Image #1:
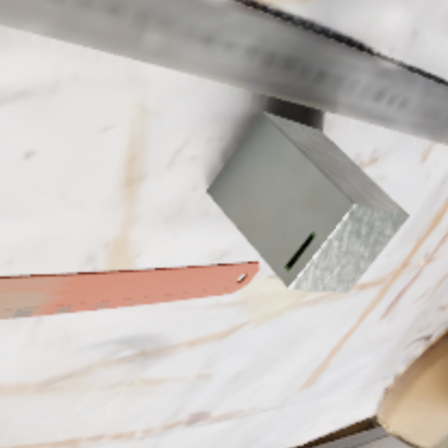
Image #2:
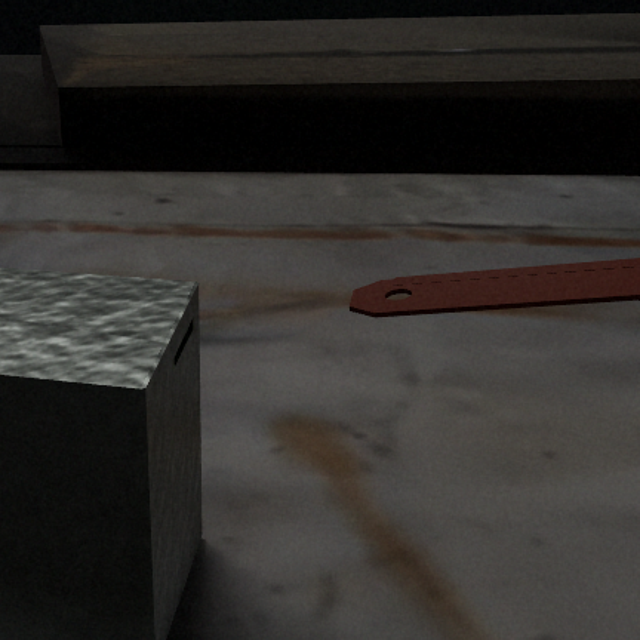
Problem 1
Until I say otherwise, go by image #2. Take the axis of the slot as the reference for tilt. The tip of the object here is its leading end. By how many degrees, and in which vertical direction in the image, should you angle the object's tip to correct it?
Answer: 8° up
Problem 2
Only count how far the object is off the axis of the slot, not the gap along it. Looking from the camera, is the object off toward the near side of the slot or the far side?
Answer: Far side
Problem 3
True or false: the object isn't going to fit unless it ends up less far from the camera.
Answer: True
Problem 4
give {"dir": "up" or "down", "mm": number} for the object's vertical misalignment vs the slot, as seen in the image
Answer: {"dir": "up", "mm": 9}
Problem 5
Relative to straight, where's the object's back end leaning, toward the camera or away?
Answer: It's leaning toward the camera.
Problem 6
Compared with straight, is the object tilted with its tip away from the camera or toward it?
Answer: It's tilted with its tip away from the camera.
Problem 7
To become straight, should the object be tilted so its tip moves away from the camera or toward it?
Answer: It should be tilted so its tip moves toward the camera.
